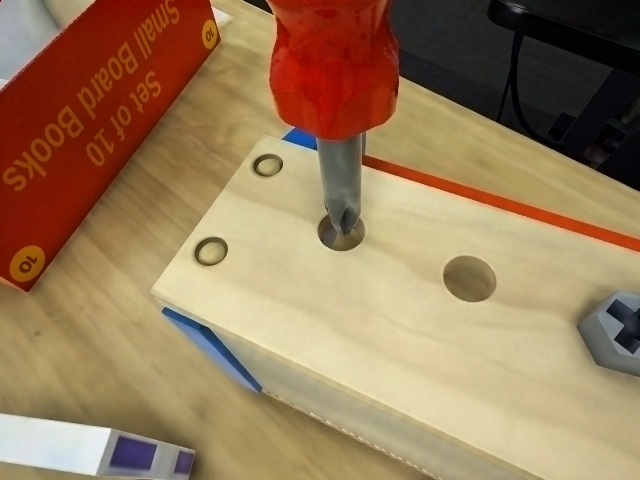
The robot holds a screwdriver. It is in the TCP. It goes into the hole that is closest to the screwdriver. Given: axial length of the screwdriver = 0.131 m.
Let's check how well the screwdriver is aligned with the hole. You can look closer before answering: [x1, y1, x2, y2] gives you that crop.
[300, 150, 420, 270]
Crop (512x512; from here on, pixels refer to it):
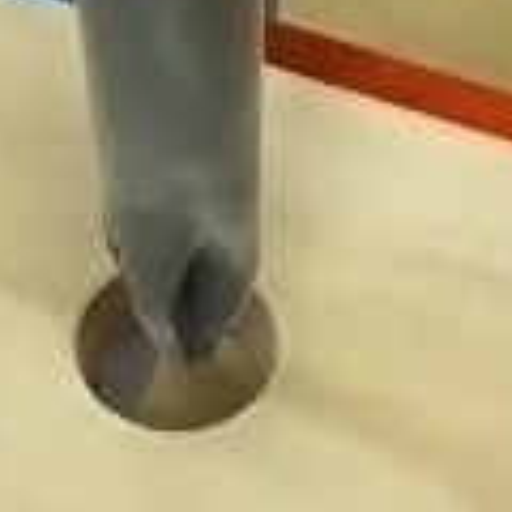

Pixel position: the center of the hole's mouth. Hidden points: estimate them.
[176, 342]

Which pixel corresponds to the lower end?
[188, 343]

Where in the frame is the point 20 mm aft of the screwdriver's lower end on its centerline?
[179, 178]

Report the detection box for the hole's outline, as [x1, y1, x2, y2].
[78, 259, 276, 429]

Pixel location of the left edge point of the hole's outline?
[76, 346]

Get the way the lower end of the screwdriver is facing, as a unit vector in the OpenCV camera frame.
[0.08, 0.50, 0.86]

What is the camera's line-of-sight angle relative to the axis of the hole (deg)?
32

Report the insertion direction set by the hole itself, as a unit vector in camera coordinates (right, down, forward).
[0.07, 0.51, 0.86]

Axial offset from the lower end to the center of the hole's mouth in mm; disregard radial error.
2 mm

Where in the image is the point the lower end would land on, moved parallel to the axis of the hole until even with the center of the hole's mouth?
[189, 358]

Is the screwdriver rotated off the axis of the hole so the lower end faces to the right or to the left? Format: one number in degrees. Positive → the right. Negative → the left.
+1

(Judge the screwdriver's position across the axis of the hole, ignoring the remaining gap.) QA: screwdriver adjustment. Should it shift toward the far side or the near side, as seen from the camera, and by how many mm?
Far side, 1 mm

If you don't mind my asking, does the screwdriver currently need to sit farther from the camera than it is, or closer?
farther

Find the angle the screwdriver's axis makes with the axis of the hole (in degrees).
1
